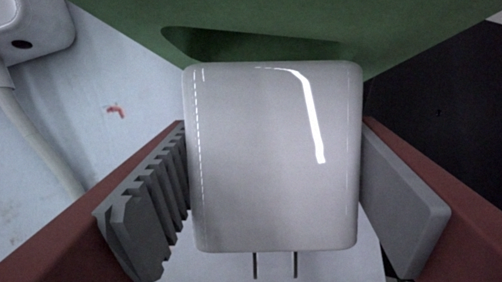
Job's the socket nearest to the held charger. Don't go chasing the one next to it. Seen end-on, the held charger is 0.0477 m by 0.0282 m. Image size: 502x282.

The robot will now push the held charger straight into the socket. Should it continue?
Not yet. Tilt the held charger's tail end 7 deg left, pivoting on its leading end. Shift the held charger 3.7 mm left and 3.0 mm away from the camera. Then guide it straight in.

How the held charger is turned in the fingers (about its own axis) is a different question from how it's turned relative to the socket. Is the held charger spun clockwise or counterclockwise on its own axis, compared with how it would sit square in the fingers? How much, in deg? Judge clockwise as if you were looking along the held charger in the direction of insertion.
0 deg

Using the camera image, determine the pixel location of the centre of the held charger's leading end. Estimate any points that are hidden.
(271, 73)

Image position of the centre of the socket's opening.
(261, 55)

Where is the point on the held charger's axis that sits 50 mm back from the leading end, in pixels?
(274, 234)

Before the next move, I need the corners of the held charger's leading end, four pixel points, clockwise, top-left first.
(171, 60), (372, 56), (337, 82), (205, 84)

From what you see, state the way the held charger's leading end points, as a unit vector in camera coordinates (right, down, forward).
[-0.02, -0.99, -0.14]

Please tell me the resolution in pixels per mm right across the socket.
3.3

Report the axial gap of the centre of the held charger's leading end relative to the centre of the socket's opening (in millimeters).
5.5 mm

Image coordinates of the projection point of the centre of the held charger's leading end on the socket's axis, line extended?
(259, 74)

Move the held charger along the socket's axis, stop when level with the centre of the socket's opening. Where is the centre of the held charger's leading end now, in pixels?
(273, 53)
